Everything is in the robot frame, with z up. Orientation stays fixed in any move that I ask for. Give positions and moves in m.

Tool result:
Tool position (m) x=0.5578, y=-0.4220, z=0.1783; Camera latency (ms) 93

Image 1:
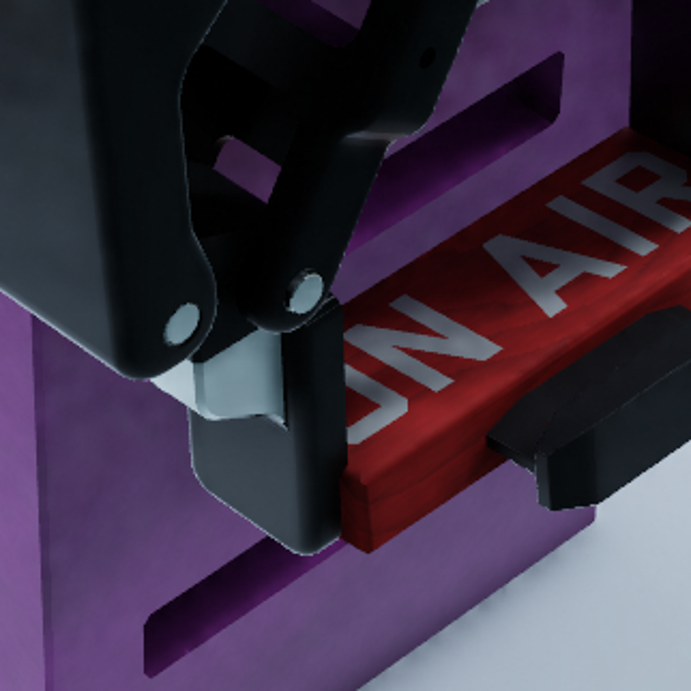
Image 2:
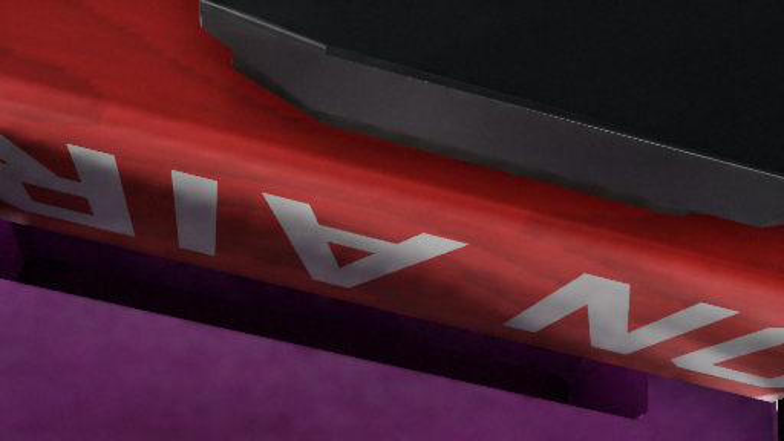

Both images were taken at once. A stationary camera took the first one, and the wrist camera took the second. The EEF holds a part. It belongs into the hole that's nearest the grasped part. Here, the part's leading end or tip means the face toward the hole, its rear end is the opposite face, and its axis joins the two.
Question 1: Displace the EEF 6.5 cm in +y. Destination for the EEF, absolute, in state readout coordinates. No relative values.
x=0.5578, y=-0.3570, z=0.1783
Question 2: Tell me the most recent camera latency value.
93 ms
